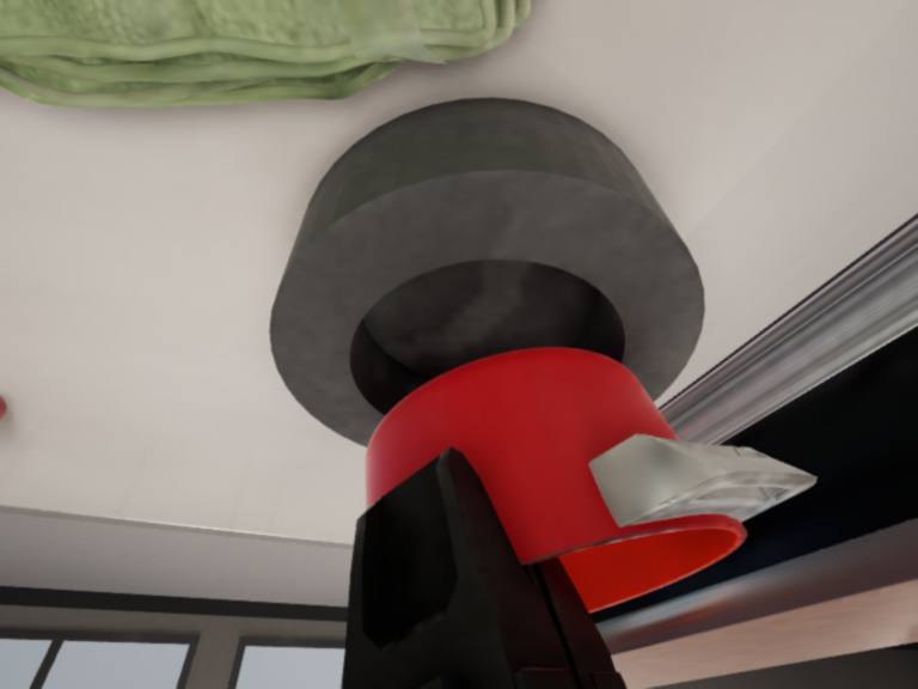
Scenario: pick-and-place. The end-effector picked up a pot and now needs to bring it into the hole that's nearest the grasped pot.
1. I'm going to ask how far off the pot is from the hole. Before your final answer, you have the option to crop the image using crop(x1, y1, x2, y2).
crop(330, 90, 800, 560)
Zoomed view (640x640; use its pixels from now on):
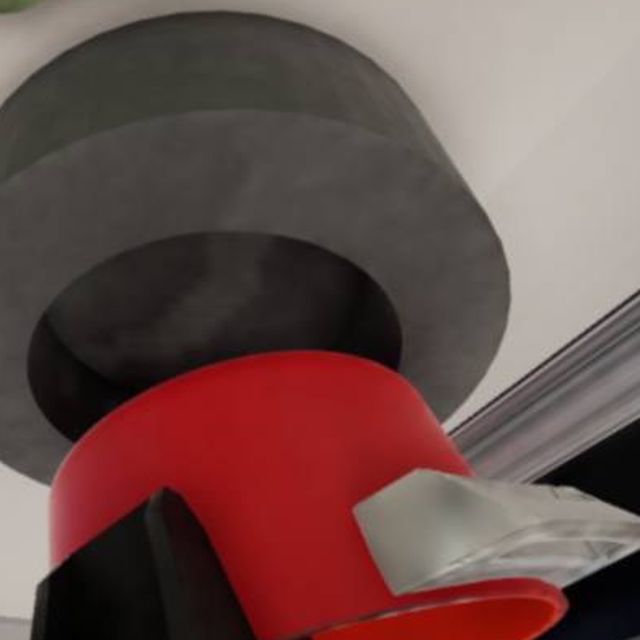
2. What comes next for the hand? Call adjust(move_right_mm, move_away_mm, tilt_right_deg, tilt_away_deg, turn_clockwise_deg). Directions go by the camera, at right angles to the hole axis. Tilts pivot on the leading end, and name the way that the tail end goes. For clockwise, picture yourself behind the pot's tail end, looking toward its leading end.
adjust(-2.4, -5.9, -10, -4, 0)
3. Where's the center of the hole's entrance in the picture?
[213, 380]
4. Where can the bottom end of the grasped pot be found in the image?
[233, 457]
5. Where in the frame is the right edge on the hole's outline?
[400, 359]
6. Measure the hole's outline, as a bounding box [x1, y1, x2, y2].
[27, 231, 401, 475]
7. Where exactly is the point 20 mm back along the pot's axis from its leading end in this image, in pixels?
[260, 545]
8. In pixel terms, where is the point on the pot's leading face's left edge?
[65, 501]
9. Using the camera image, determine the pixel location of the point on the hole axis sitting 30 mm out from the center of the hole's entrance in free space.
[226, 497]
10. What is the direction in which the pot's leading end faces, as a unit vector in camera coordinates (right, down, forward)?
[-0.21, -0.75, 0.62]
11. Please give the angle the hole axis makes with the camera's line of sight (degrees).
51
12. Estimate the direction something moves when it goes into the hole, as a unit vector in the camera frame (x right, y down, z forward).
[-0.04, -0.74, 0.67]
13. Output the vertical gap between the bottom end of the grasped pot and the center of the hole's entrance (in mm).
17.5
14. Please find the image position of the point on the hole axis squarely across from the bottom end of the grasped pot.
[220, 444]
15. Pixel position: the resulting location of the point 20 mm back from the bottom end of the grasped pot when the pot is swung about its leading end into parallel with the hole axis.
[244, 545]
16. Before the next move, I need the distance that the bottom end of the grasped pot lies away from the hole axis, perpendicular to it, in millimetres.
6.3
